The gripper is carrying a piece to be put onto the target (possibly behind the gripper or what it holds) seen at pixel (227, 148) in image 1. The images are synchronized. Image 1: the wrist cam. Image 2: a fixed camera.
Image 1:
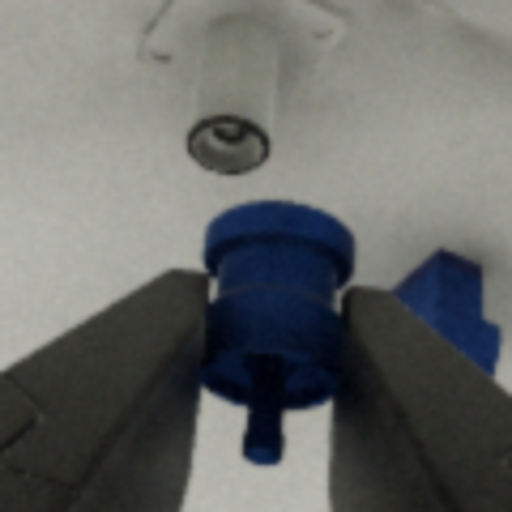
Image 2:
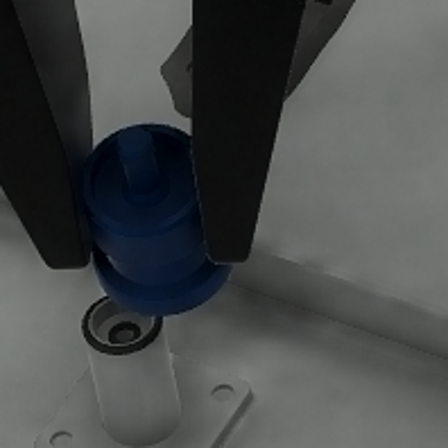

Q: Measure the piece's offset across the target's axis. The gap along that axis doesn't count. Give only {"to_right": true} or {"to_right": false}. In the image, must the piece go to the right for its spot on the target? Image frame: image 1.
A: {"to_right": false}

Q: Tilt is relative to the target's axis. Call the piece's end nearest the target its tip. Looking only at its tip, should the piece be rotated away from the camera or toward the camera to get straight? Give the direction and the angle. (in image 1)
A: Away from the camera, 10°

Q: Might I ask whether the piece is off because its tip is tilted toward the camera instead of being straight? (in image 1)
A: Yes
